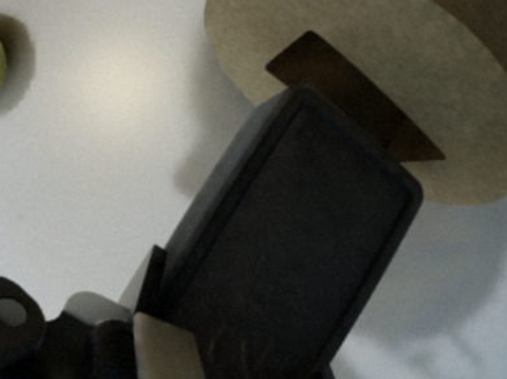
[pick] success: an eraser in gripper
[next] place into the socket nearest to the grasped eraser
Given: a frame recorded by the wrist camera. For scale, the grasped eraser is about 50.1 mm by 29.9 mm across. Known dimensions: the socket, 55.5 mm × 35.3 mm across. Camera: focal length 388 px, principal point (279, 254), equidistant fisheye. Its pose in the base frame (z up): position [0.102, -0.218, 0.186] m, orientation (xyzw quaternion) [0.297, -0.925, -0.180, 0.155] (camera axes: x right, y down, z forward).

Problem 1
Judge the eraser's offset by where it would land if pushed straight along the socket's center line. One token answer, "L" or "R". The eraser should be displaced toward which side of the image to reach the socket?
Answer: L

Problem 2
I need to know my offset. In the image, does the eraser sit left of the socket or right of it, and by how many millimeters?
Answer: Right of it, 2.7 mm

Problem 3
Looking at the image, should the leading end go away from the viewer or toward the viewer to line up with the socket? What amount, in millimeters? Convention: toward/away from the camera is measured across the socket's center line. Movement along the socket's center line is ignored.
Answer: away, 2.4 mm

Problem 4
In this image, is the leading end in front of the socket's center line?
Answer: yes

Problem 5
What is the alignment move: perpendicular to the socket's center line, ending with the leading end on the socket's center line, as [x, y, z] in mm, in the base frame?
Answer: [1.7, 1.1, -3.0]

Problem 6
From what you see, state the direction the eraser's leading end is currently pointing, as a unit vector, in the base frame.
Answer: [0.00, -0.95, -0.32]

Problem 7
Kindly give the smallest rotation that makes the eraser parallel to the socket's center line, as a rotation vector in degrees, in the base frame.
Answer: [1, 0, 0]

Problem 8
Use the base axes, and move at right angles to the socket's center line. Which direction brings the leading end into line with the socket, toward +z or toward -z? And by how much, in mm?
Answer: -z, 3.0 mm

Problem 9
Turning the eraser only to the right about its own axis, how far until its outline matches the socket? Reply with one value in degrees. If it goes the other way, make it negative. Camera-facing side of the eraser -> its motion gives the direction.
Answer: 0

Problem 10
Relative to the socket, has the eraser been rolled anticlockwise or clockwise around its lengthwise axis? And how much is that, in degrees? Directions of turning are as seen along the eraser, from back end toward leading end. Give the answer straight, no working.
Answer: 0°

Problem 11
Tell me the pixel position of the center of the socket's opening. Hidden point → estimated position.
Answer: (353, 108)

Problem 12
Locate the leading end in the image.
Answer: (344, 140)

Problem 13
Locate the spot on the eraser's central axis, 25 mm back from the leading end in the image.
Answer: (300, 212)

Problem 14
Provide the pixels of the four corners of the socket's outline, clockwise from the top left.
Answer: (262, 67), (310, 28), (448, 159), (379, 164)

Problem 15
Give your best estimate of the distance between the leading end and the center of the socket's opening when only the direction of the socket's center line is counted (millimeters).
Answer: 12.1 mm

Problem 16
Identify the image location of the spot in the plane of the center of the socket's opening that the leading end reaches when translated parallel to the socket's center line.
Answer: (362, 109)

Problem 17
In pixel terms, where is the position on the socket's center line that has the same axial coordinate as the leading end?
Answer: (334, 138)
